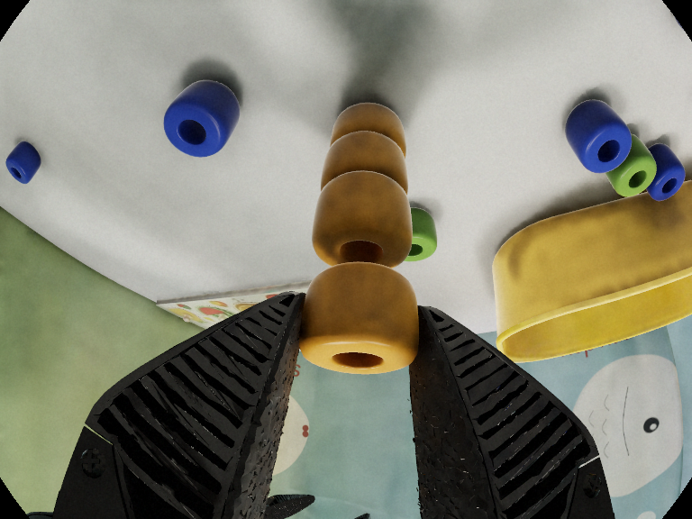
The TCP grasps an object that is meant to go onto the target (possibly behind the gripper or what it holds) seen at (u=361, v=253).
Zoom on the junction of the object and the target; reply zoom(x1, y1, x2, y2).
zoom(250, 190, 470, 410)
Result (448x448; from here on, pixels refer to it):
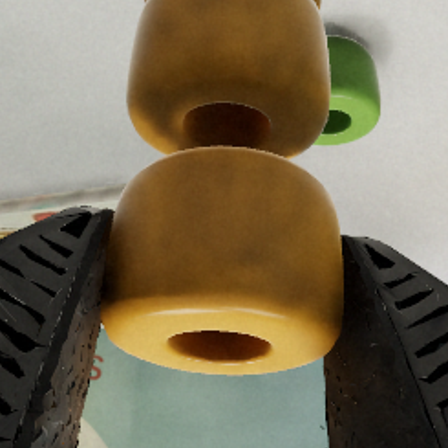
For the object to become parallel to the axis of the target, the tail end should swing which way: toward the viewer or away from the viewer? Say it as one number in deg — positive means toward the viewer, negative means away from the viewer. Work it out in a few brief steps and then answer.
Leading end at (227, 204)
10 mm back along its center line: (223, 275)
If it were straight, that would be at (223, 279)
The difference has a component of 3.3 px toward the viewer
At about 2.37 px/mm, that's 3.3 / 2.37 = 1.4 mm
Its tail end leans asin(1.4 / 10) = 8° that way, so its leading end points away from the viewer
Final answer: -8
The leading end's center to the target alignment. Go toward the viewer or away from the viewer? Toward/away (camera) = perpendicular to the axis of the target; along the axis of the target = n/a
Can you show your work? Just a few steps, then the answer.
Leading end at (227, 204), target at (226, 129)
Gap along the axis ≈ 9.8 mm
Pushed straight on, it lands at (230, 137)
Its miss has a component of 8.4 px away from the viewer
Scale that way ≈ 3.85 px/mm
Offset = 8.4 / 3.85 = 2.2 mm
Final answer: Toward
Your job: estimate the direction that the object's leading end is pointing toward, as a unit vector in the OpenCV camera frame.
[0.08, -0.79, 0.61]
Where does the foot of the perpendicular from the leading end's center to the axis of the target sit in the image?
(222, 196)
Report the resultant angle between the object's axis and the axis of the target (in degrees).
8
